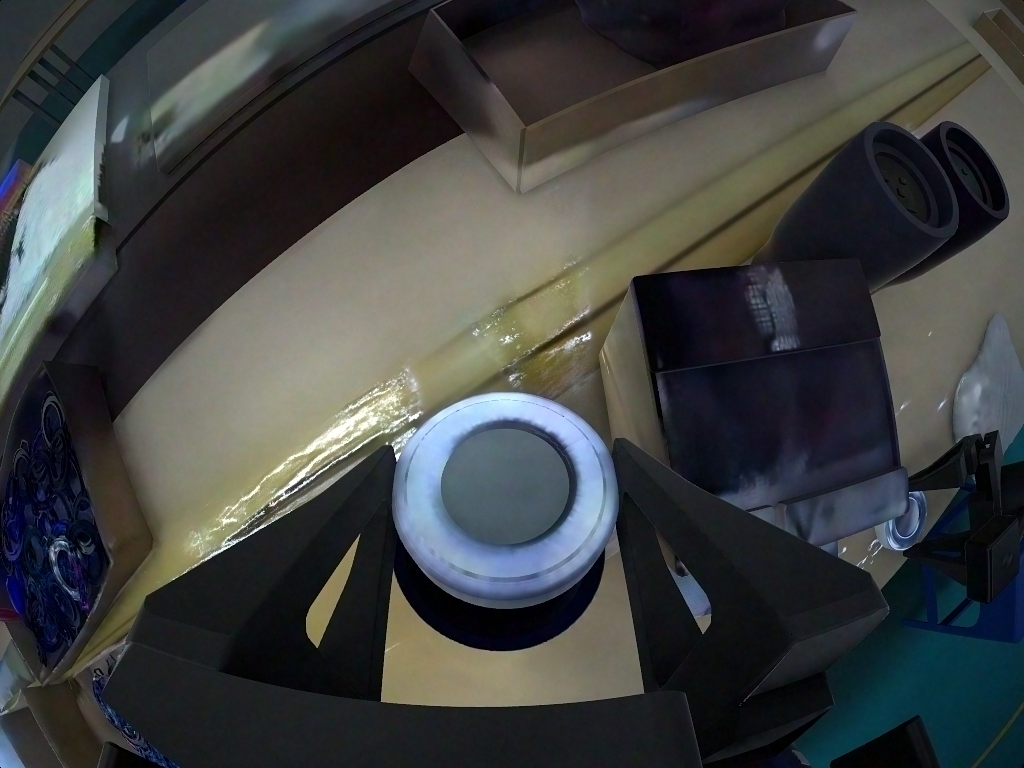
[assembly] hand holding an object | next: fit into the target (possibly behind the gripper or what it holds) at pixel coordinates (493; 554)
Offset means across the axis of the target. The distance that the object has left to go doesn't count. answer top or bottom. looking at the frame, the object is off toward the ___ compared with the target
top

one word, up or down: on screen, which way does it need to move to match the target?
down

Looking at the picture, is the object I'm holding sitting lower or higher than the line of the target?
higher

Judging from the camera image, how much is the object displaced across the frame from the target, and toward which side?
6 mm toward the right

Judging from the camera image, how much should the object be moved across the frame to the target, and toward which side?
6 mm toward the left

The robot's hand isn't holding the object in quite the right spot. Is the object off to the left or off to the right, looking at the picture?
It's off to the right.

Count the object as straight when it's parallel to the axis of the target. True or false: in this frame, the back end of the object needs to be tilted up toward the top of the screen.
False

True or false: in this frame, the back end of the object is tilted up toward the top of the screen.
True

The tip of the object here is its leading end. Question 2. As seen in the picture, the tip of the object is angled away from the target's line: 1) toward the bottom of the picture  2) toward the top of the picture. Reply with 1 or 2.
1

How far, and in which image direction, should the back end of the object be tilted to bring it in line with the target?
5° to the left
